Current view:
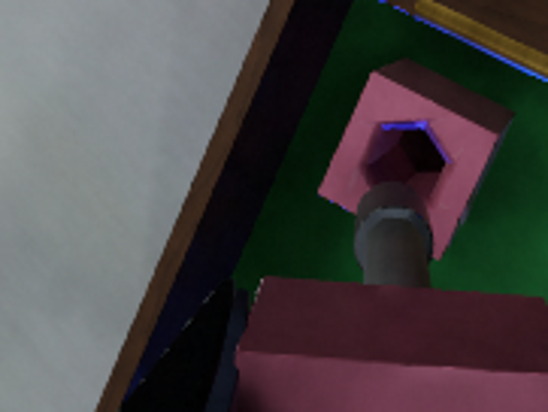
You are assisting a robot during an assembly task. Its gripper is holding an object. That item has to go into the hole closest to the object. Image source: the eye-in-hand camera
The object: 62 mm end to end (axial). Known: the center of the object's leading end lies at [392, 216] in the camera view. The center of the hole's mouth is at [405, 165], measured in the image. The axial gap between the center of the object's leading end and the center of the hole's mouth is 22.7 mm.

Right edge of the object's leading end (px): [428, 216]
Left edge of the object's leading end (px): [355, 217]
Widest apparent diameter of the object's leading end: 73 px
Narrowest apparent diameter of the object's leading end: 71 px
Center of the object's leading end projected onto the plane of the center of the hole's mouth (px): [423, 182]
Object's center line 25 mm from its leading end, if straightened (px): [342, 270]
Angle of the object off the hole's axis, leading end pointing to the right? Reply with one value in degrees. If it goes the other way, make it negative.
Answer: -16
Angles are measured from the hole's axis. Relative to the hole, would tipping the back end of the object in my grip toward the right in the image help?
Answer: No
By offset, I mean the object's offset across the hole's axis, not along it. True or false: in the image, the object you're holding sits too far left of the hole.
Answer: False
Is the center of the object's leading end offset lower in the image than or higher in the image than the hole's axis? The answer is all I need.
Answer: Lower
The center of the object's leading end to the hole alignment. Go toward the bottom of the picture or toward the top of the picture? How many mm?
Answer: 2.8 mm up
